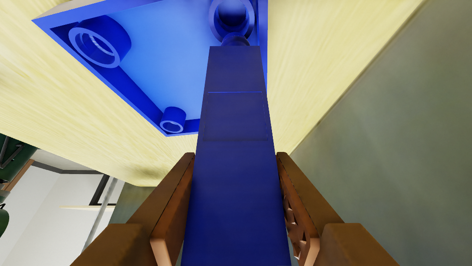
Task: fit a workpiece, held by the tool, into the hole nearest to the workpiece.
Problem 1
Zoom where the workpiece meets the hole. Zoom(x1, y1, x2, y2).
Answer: zoom(100, 0, 300, 200)
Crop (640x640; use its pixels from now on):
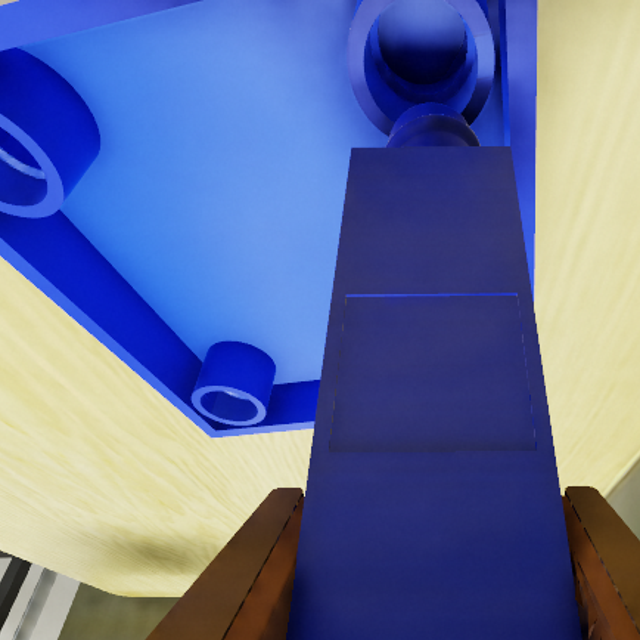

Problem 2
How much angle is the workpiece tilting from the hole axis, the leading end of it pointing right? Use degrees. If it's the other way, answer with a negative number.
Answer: -1

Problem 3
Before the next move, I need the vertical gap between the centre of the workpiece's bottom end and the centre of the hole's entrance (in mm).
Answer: 2.9 mm

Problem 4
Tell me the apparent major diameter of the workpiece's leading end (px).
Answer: 87 px

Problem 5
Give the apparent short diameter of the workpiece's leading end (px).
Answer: 85 px

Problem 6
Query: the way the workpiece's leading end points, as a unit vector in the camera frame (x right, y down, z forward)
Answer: [-0.01, -0.88, 0.47]

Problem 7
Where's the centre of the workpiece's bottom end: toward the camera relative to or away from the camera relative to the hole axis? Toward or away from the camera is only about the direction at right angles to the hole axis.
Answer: Away

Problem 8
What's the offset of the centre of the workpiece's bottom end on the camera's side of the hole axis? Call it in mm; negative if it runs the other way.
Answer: -14.3

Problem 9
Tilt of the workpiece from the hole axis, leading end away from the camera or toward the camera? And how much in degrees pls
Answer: Toward, 4°

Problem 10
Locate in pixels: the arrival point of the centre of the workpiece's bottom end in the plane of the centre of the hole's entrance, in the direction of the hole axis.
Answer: (430, 141)

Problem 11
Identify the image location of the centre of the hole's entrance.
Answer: (420, 70)

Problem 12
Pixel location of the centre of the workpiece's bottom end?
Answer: (430, 147)

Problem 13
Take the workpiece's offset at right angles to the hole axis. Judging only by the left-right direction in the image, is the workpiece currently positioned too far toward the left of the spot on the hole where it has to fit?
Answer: No

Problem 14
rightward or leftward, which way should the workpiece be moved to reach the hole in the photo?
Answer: leftward

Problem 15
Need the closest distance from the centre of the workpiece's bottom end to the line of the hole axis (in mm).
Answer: 14.6 mm

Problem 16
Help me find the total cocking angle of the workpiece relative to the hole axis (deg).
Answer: 4°
